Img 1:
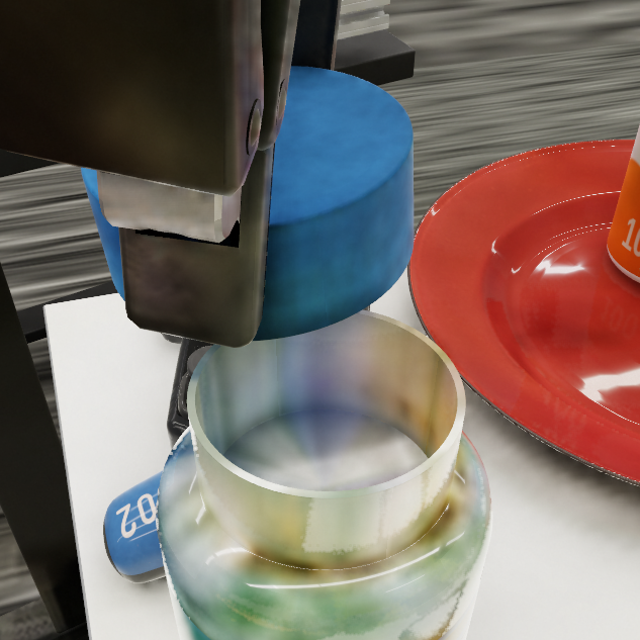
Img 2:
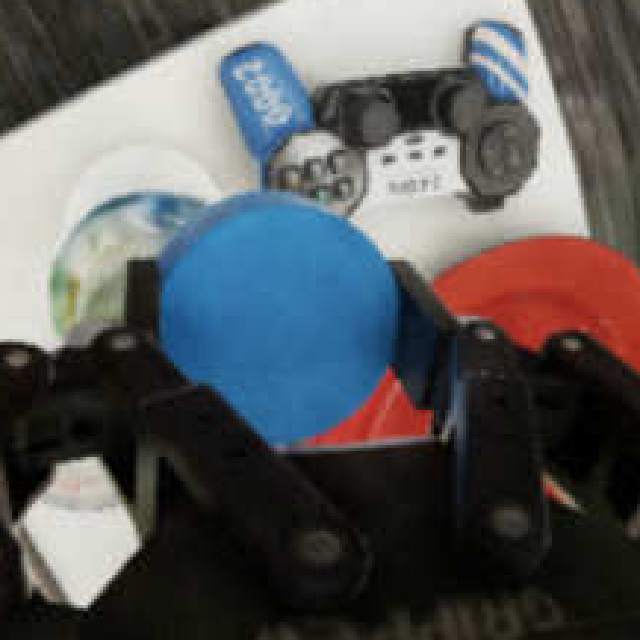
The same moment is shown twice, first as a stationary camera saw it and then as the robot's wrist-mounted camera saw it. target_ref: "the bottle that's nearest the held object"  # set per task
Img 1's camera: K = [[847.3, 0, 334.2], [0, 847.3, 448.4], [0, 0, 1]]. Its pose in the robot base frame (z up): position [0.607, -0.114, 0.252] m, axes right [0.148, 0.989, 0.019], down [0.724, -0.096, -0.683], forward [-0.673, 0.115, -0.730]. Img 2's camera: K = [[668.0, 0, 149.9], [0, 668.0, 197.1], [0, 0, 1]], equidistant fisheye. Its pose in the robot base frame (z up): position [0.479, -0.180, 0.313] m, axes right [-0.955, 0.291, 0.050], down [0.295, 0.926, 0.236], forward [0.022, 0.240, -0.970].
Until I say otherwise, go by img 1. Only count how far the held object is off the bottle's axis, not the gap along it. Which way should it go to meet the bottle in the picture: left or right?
Right
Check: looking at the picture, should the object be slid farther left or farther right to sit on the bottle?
Farther right
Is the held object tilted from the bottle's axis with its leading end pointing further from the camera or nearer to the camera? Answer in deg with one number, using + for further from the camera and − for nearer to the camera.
0
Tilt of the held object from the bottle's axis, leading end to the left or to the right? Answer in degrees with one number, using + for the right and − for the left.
5
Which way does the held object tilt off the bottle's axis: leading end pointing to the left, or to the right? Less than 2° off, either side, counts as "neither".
Right
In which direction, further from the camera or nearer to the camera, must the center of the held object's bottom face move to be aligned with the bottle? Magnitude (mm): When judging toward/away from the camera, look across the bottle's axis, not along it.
Nearer, 27.4 mm
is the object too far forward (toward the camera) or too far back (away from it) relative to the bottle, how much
too far back, 27.4 mm
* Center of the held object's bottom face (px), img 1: [262, 243]
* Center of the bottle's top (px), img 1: [326, 391]
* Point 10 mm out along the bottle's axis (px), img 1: [327, 350]
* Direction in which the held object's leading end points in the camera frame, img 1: [0.06, 0.67, 0.74]
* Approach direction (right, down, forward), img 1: [-0.02, 0.68, 0.73]
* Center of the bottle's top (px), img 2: [163, 341]
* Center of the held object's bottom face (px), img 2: [262, 304]
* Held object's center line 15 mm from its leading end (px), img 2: [274, 323]
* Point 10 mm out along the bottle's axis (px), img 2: [165, 357]
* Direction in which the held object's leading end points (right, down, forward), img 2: [-0.03, -0.16, 0.99]
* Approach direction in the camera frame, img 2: [-0.05, -0.24, 0.97]
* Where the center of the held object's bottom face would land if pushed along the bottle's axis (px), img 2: [252, 284]
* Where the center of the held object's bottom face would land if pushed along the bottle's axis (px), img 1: [265, 303]
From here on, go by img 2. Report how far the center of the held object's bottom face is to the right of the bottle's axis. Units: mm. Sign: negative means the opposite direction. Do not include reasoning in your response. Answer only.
28.6
